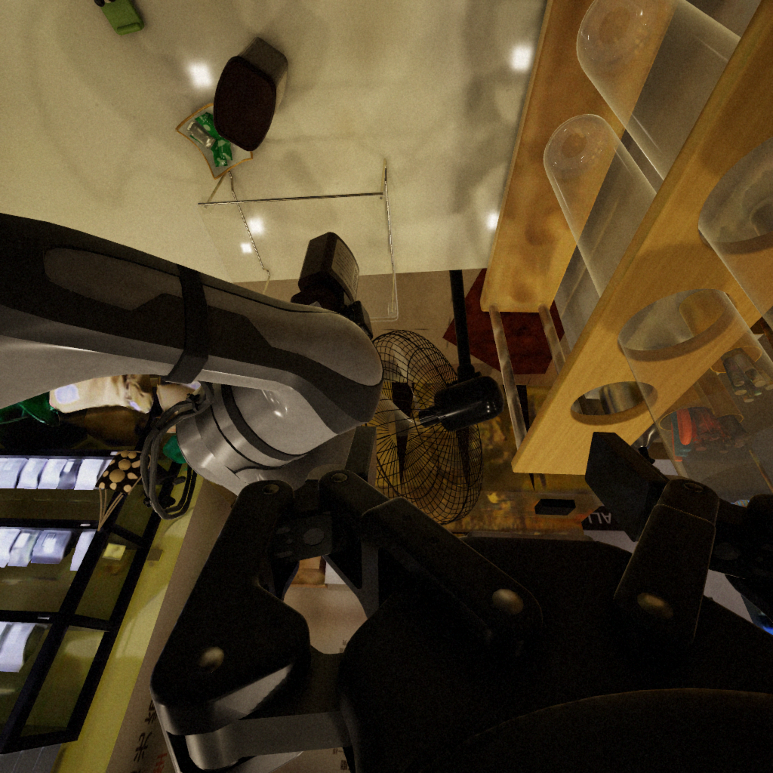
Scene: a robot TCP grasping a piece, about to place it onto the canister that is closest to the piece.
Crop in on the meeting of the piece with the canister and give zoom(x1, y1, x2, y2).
zoom(260, 250, 380, 370)
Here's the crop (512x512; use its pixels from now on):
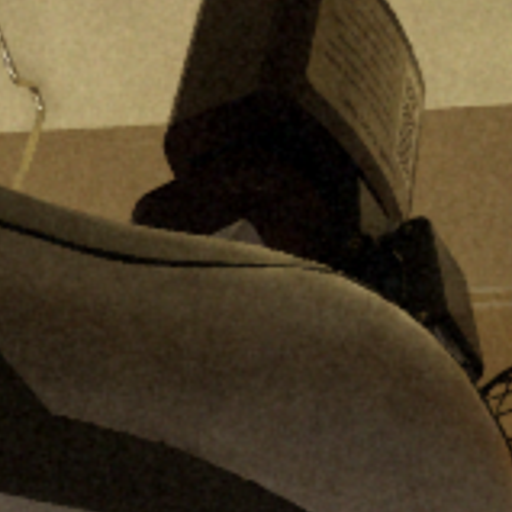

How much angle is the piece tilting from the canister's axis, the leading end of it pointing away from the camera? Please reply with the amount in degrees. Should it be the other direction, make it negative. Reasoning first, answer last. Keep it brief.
If it were straight, the piece would be seen about 45° from end-on
It's seen about 30° from end-on
Its back end leans 45 - 30 = 15° nearer to the camera, so its leading end points further from the camera
So: +15

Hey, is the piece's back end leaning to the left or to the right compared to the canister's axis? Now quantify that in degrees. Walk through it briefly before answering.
Leading end at (270, 290)
10 mm back along its center line: (267, 305)
If it were straight, that would be at (266, 311)
The difference has a component of 0.6 px to the right
At about 3.04 px/mm, that's 0.6 / 3.04 = 0.2 mm
Its back end leans asin(0.2 / 10) = 1° that way, so its leading end points to the left
So: Right, 1 degree
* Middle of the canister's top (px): (287, 205)
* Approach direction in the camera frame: [0.04, -0.80, 0.59]
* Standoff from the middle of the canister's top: 43.3 mm
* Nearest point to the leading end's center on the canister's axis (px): (270, 290)
